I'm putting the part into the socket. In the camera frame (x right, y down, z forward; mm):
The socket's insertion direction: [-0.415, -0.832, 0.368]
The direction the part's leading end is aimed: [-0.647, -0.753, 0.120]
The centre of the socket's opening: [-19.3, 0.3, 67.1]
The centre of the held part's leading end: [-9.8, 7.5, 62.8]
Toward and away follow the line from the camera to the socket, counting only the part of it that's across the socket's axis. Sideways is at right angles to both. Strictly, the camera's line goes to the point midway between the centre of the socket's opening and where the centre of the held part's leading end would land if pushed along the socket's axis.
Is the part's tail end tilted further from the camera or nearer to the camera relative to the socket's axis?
Further

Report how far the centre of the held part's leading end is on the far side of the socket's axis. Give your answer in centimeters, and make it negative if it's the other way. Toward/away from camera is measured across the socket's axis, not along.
-0.14

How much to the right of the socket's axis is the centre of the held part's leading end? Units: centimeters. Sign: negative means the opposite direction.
0.51

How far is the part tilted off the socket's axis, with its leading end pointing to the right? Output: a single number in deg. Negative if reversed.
-17
